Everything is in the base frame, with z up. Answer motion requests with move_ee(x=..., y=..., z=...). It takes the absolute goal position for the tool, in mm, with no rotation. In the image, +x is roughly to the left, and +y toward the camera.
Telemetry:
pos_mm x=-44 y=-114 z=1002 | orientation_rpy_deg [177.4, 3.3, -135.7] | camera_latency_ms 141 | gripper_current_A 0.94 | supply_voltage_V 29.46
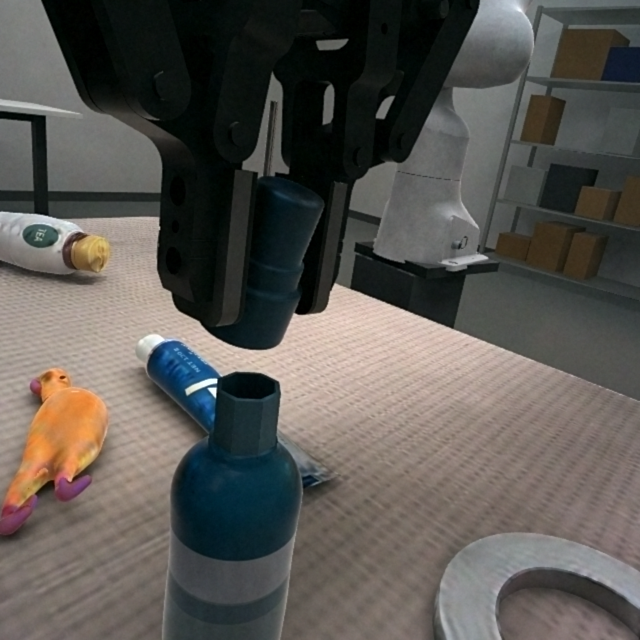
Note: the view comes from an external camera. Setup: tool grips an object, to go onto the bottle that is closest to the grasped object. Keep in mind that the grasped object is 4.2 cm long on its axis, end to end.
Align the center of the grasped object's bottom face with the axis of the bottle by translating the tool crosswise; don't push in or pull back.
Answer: move_ee(x=-48, y=-108, z=1002)
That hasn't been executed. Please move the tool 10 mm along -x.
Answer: move_ee(x=-54, y=-114, z=1002)
